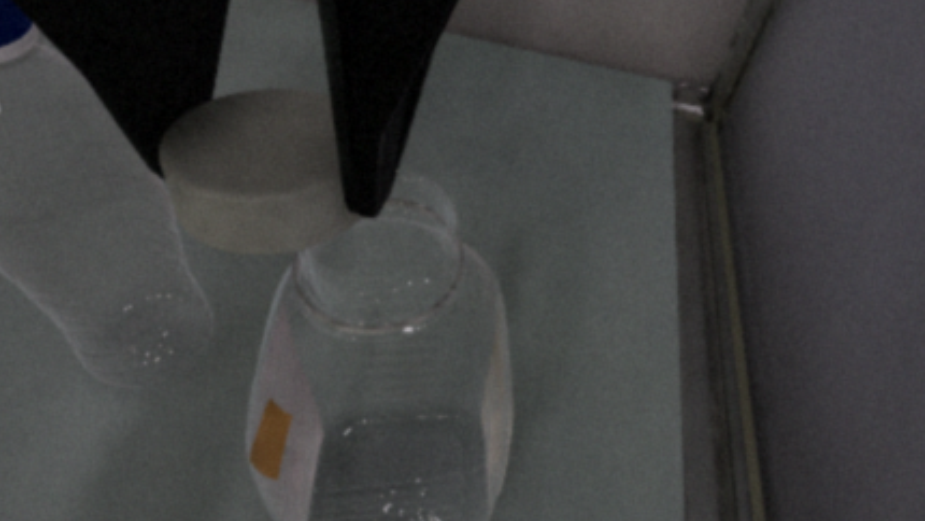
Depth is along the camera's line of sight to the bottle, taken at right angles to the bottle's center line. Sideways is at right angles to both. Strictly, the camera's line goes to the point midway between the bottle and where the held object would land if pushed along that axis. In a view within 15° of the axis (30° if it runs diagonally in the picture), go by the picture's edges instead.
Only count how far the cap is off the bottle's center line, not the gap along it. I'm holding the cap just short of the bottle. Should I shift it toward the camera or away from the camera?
I should shift it toward the camera.
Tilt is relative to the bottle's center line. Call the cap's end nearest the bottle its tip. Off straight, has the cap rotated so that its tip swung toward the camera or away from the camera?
Toward the camera
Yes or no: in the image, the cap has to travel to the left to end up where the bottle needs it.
No
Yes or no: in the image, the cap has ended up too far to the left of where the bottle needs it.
Yes
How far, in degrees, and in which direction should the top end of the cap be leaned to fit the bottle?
3° to the left
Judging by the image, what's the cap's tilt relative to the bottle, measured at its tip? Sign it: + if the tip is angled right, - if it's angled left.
-3°
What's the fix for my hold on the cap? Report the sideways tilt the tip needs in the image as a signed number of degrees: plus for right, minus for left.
3°
